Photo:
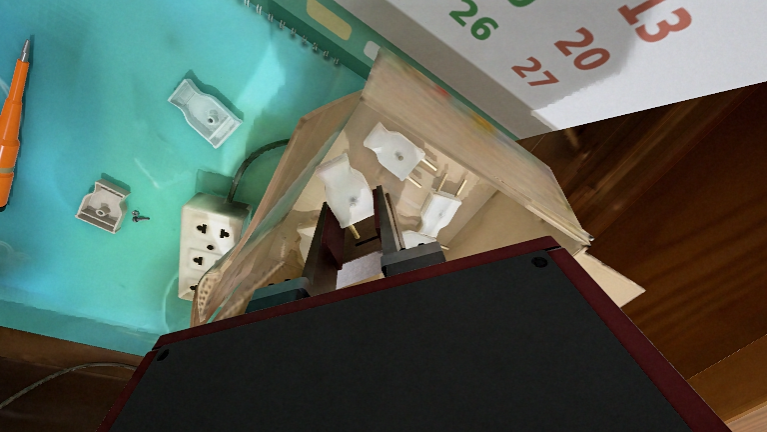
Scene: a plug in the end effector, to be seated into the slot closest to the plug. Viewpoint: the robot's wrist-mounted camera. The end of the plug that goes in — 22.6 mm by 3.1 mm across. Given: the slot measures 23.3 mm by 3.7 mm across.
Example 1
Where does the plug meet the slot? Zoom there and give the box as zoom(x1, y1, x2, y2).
zoom(280, 110, 420, 250)
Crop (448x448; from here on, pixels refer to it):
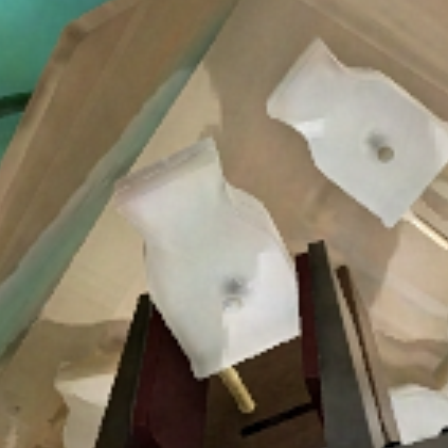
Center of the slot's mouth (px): (287, 415)
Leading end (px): (287, 390)
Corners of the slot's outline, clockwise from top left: (239, 428), (336, 391), (337, 400), (239, 438)
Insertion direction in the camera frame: [0.37, 0.79, 0.49]
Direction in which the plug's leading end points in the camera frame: [0.35, 0.70, 0.62]
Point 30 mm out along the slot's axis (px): (228, 303)
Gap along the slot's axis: 1.3 mm
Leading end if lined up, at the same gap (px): (285, 410)
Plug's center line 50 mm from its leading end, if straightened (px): (186, 197)
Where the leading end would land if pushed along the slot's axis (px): (290, 395)
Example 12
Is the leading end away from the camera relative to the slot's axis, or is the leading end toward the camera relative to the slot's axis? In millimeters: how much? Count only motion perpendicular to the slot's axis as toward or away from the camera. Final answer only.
Away, 6.9 mm
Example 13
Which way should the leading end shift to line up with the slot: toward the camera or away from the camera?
Toward
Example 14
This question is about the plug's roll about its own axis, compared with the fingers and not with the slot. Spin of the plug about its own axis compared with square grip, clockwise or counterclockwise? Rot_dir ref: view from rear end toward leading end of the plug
Counterclockwise
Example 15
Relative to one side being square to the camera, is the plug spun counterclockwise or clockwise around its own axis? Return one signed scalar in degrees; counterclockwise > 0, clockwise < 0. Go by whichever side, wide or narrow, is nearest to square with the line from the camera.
-9.4
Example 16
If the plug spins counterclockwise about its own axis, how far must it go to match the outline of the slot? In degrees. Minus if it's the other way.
-4.6
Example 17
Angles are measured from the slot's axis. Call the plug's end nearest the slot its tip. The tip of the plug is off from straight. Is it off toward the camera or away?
away
